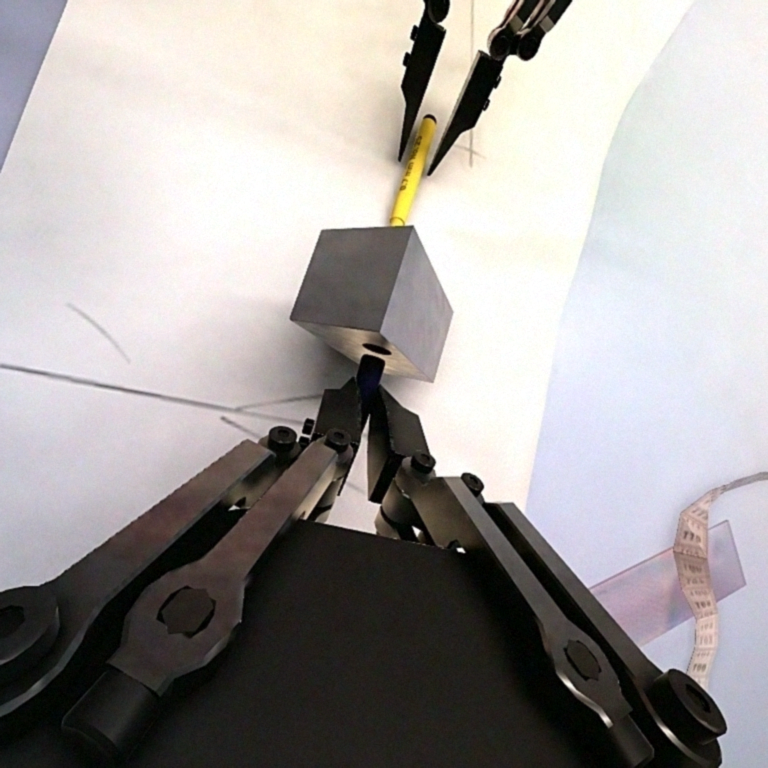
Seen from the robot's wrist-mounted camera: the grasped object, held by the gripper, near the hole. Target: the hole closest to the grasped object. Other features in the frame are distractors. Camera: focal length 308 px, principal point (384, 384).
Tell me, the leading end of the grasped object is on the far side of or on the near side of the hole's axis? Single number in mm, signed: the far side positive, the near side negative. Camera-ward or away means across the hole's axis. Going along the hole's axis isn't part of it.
7.6
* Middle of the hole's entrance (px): (376, 349)
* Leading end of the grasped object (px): (374, 358)
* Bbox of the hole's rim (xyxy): [362, 343, 391, 355]
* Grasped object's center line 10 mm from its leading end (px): (367, 379)
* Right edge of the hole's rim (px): (391, 354)
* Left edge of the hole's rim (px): (362, 344)
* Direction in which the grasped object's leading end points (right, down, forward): [0.28, -0.95, 0.13]
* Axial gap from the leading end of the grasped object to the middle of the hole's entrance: 2.4 mm
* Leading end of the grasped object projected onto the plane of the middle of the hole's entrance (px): (375, 353)
